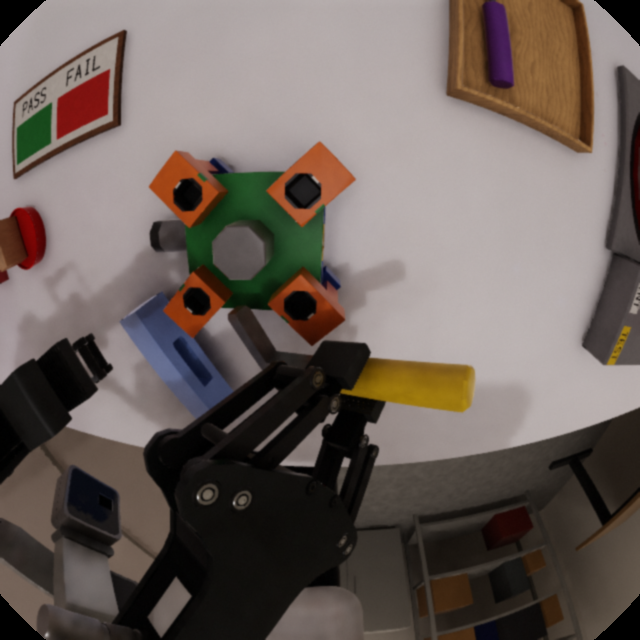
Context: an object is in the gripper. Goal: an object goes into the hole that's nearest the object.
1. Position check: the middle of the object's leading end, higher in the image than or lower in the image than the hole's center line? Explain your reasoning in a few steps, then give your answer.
Leading end at [250, 340], hole at [193, 361]
Gap along the axis ≈ 71.7 mm
Pushed straight in, it lands at [186, 349]
Its miss has a component of 12.6 px up in the image
Scale that way ≈ 1.44 px/mm
Offset = 12.6 / 1.44 = 8.8 mm
=> higher
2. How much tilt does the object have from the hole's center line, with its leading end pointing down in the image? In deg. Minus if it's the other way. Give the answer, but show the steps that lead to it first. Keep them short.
Leading end at [250, 340]
50 mm back along its center line: [327, 347]
If it were straight, that would be at [333, 328]
The difference has a component of 18.1 px down in the image
At about 2.6 px/mm, that's 18.1 / 2.6 = 7.0 mm
Its back end leans asin(7.0 / 50) = 8° that way, so its leading end points up in the image
=> -8
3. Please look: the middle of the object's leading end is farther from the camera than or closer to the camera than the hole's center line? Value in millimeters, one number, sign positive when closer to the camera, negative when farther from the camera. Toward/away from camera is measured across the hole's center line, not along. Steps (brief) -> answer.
Leading end at [250, 340], hole at [193, 361]
Gap along the axis ≈ 71.7 mm
Pushed straight in, it lands at [186, 349]
Its miss has a component of 5.0 px closer to the camera
Scale that way ≈ 1.24 px/mm
Offset = 5.0 / 1.24 = 4.0 mm
=> 4.0
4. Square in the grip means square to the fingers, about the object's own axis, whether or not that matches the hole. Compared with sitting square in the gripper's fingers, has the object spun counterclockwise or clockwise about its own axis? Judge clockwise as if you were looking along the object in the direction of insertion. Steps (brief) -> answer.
Across its leading end, its midline runs from [231, 309] to [269, 367]
Square in the fingers, that would run from [228, 312] to [271, 364]
So it's rolled about 6° clockwise
=> clockwise
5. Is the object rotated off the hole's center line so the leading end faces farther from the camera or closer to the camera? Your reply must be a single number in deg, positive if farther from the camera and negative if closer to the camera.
5
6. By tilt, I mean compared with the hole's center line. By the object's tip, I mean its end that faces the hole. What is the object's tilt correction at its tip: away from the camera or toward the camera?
The tip needs 5° toward the camera.
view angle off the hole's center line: 28°
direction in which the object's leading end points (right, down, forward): [-0.75, 0.00, 0.66]
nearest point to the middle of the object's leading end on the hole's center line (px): [258, 356]
